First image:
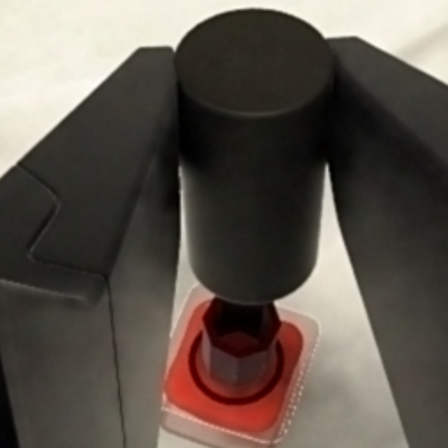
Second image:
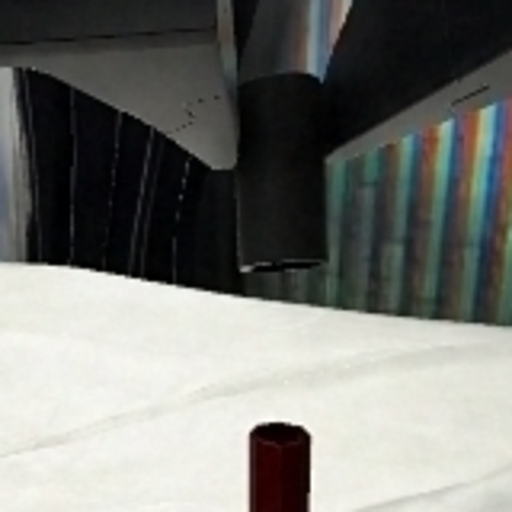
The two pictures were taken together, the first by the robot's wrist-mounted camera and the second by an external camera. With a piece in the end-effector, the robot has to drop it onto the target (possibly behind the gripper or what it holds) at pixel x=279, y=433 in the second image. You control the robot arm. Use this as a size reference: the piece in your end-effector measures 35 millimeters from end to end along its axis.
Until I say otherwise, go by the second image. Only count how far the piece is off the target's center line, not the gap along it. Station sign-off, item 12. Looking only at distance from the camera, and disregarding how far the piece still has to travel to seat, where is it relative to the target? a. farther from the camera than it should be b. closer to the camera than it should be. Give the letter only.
a

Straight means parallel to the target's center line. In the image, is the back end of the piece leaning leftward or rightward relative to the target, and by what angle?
Leftward, 3°

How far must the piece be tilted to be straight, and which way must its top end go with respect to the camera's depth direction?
17 degrees, top end toward the camera
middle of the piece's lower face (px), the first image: (252, 251)
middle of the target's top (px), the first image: (241, 321)
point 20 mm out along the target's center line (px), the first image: (246, 287)
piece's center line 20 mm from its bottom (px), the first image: (253, 150)
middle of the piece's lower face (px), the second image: (283, 266)
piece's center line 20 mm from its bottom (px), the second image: (279, 163)
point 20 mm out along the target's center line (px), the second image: (281, 342)
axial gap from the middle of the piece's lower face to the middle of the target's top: 35.1 mm
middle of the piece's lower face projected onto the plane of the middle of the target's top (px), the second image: (280, 432)
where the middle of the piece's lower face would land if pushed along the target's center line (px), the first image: (243, 317)
